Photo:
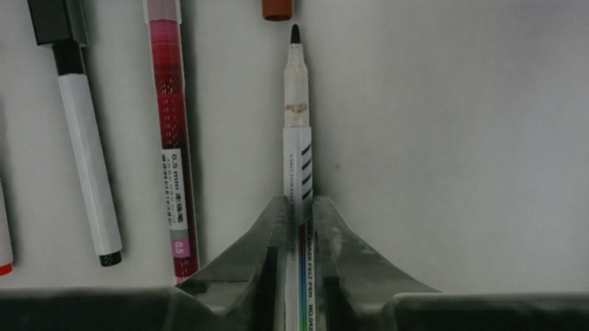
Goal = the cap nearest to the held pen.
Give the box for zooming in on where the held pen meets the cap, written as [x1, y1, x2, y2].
[230, 0, 350, 120]
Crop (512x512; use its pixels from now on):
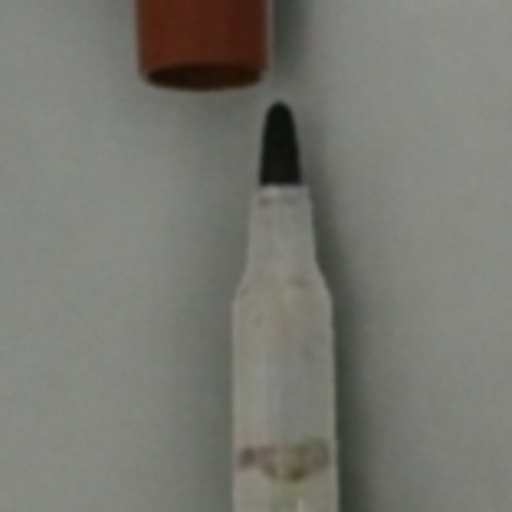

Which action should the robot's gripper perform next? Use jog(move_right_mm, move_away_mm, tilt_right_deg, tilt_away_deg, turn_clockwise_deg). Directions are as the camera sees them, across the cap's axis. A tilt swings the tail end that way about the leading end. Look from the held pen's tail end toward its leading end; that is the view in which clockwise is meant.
jog(-6.1, -2.7, 0, 4, 0)
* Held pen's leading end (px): [279, 102]
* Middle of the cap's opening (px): [204, 77]
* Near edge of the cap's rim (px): [202, 64]
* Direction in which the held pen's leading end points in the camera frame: [-0.02, -1.00, -0.07]
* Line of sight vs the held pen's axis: 75°
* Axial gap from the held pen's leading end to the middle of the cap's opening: 1.6 mm
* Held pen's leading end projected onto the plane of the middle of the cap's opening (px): [278, 83]
